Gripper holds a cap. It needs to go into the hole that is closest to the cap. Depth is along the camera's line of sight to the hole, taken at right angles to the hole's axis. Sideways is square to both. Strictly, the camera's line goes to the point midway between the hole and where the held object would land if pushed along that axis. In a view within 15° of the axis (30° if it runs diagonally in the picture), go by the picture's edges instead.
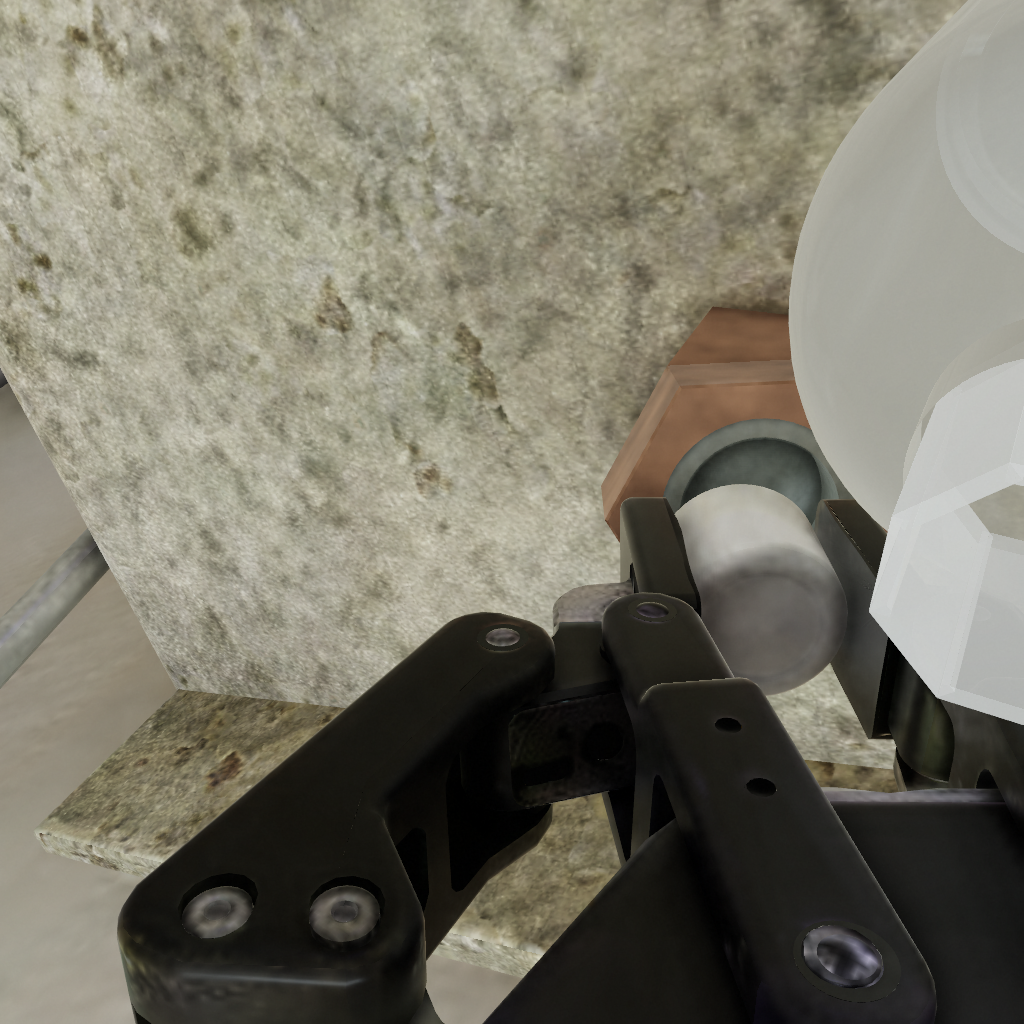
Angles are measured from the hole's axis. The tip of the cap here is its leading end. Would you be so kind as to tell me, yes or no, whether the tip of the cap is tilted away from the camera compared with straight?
No

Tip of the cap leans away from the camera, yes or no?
No

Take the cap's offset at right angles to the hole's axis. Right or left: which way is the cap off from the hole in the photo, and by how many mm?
Left, 7.1 mm

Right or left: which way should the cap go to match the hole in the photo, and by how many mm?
Right, 7.1 mm
